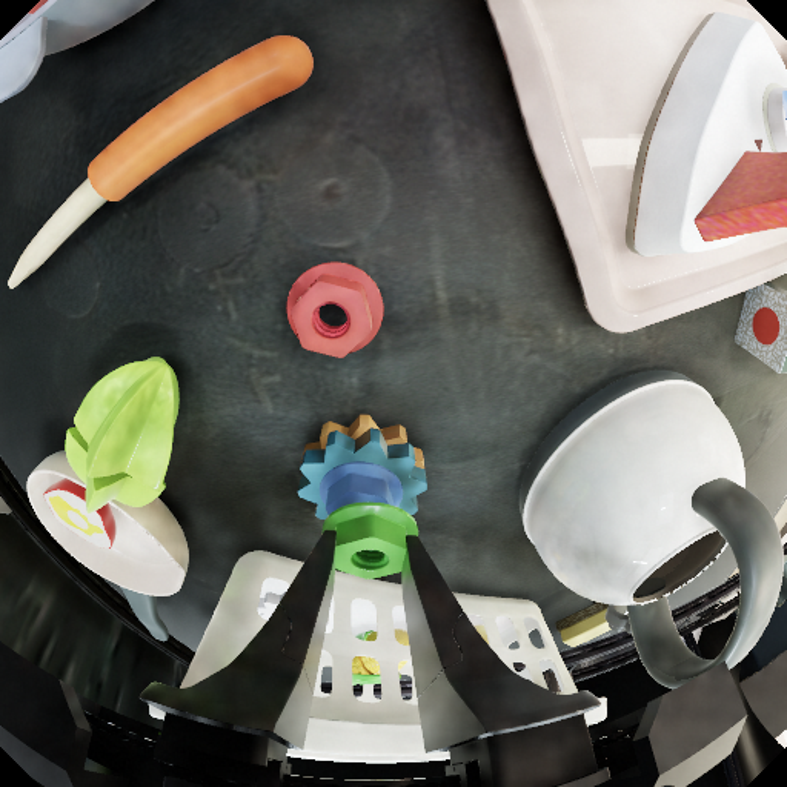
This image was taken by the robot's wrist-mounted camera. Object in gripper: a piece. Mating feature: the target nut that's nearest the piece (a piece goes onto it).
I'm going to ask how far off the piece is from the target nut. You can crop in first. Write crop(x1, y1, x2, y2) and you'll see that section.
crop(300, 420, 460, 580)
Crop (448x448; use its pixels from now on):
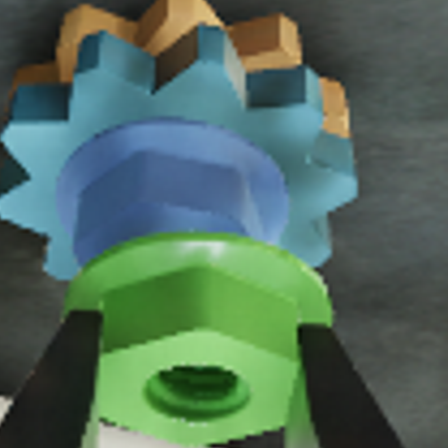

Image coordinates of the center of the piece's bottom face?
(197, 314)

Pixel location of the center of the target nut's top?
(169, 266)

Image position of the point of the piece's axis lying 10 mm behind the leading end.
(197, 379)

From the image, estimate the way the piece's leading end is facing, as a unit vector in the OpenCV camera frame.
[-0.04, -0.52, 0.85]

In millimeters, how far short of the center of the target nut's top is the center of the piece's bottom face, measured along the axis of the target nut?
10 mm

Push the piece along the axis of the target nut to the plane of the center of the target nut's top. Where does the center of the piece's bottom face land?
(198, 254)

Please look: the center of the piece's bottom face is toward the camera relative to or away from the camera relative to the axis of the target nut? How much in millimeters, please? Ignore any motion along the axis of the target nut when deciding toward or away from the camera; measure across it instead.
Toward, 3 mm

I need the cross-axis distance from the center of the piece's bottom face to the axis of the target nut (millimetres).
5 mm
